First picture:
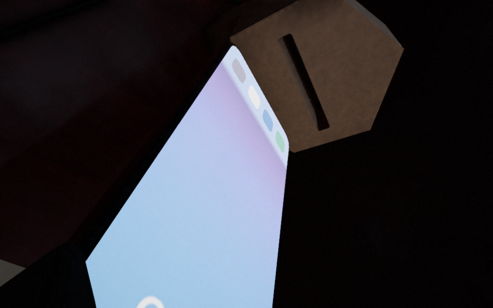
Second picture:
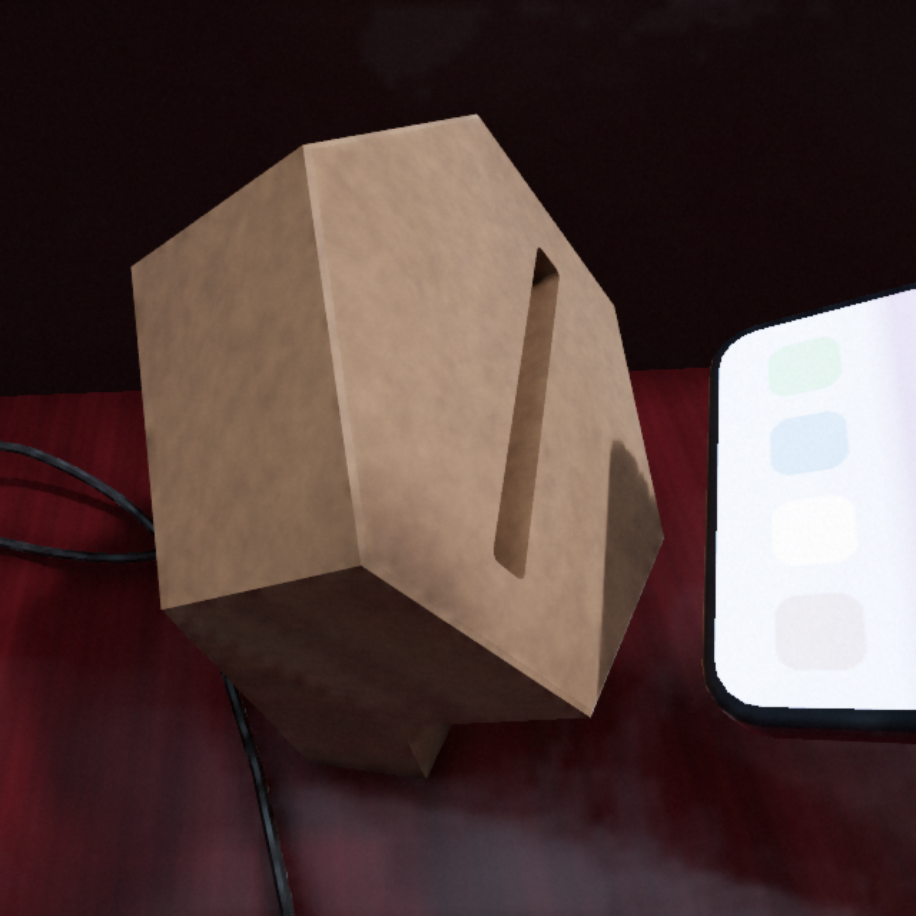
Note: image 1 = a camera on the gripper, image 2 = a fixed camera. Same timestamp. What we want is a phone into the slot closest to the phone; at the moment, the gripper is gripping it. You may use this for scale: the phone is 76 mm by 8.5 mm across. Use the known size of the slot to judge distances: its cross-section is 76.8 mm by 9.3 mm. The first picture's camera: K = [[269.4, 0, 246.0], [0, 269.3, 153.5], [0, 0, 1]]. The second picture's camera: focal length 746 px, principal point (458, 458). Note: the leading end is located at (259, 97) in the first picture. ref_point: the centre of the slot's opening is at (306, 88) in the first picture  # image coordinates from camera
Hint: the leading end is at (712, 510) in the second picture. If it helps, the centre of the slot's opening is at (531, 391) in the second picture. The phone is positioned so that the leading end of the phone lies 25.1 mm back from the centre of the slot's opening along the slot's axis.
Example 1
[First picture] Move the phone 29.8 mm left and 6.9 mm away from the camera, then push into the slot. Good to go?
No. That move goes the wrong way. Swing the phone's tail end 3.1° right and 2.6° away from the camera, pivoting on its leading end. Shift the phone 29.8 mm right and 6.9 mm away from the camera. Then push it straight in.
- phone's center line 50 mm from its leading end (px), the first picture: (243, 147)
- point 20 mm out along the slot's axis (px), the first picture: (307, 103)
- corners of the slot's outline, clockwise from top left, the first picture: (276, 39), (290, 32), (330, 127), (318, 131)
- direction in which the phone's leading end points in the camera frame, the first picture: [0.18, -0.63, 0.75]
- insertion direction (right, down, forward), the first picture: [0.13, -0.67, 0.73]
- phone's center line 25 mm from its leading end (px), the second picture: (868, 490)
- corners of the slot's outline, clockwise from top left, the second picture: (537, 244), (559, 273), (523, 583), (492, 557)
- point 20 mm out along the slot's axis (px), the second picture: (627, 358)
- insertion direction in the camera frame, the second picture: [-0.79, 0.24, 0.56]
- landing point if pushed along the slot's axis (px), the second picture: (586, 536)
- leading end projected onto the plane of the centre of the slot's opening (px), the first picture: (262, 78)

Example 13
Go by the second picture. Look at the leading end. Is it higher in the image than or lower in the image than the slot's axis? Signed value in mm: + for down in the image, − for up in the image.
30.0

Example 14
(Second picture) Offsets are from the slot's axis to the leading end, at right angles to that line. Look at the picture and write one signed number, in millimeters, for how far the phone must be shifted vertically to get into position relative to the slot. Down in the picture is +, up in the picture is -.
-30.0 mm

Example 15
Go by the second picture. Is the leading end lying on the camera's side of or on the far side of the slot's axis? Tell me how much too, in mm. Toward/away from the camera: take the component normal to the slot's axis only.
far side, 5.9 mm

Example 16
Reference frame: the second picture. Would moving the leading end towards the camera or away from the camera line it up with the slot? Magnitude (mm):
towards, 5.9 mm
